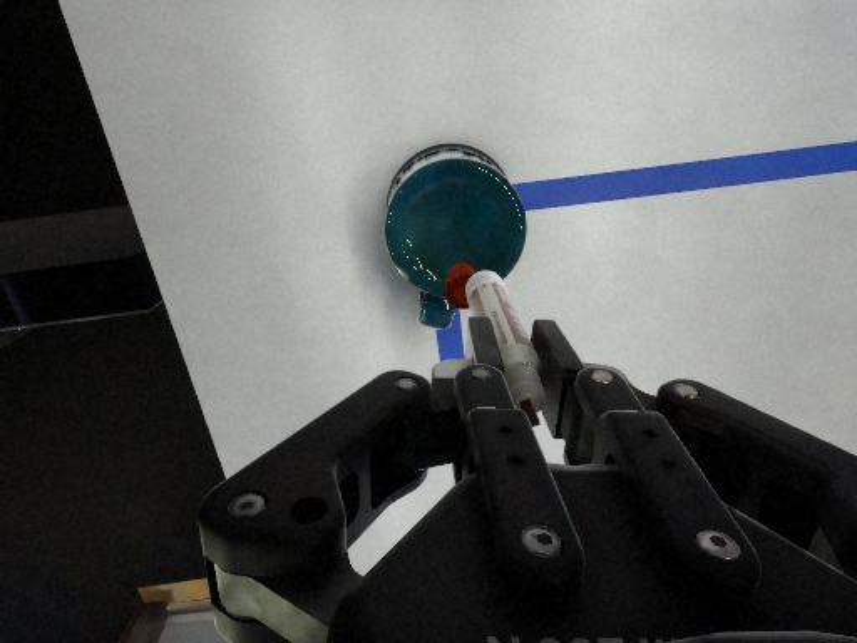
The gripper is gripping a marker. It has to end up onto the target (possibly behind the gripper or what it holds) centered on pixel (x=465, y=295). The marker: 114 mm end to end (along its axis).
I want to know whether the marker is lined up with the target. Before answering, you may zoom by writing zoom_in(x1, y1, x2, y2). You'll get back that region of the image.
zoom_in(420, 200, 590, 370)
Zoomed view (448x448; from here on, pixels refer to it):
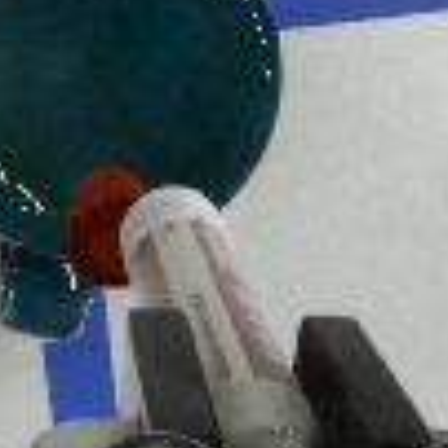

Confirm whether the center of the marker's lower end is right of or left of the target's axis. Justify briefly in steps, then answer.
Leading end at (171, 234), target at (119, 252)
Gap along the axis ≈ 0.3 mm
Pushed straight on, it lands at (170, 234)
Its miss has a component of 54.8 px right
Scale that way ≈ 5.76 px/mm
Offset = 54.8 / 5.76 = 9.5 mm
So: right

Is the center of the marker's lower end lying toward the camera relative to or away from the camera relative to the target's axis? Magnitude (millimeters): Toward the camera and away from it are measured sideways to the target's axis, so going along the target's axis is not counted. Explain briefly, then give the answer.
Leading end at (171, 234), target at (119, 252)
Gap along the axis ≈ 0.3 mm
Pushed straight on, it lands at (170, 234)
Its miss has a component of 4.8 px toward the camera
Scale that way ≈ 5.32 px/mm
Offset = 4.8 / 5.32 = 0.9 mm
So: toward, 0.9 mm

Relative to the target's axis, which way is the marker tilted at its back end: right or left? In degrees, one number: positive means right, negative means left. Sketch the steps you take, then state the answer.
Leading end at (171, 234)
50 mm back along its center line: (211, 344)
If it were straight, that would be at (209, 352)
The difference has a component of 4.0 px right
At about 7.18 px/mm, that's 4.0 / 7.18 = 0.6 mm
Its back end leans asin(0.6 / 50) = 1° that way, so its leading end points left
So: 1
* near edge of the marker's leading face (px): (158, 187)
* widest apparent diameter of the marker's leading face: 103 px
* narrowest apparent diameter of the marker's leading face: 95 px
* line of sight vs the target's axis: 21°
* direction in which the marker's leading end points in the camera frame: [-0.01, -0.37, 0.93]
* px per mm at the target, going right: 5.7
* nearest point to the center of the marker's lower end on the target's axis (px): (119, 253)
